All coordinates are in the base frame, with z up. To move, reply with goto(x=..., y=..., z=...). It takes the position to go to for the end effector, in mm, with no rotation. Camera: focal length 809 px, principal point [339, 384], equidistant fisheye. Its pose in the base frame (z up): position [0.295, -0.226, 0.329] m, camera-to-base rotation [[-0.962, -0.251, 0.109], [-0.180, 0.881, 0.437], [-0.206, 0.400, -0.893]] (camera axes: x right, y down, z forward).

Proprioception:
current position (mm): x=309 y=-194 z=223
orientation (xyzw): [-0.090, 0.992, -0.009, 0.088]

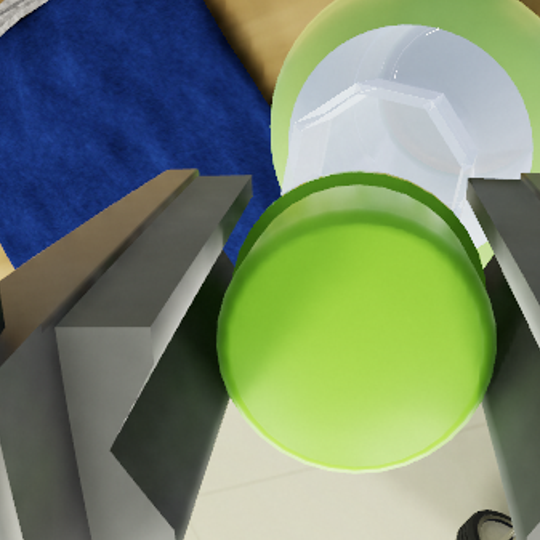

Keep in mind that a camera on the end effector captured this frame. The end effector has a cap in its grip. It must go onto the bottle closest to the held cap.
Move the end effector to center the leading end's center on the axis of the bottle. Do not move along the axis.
goto(x=311, y=-208, z=223)
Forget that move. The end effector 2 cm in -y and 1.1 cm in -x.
goto(x=298, y=-214, z=223)
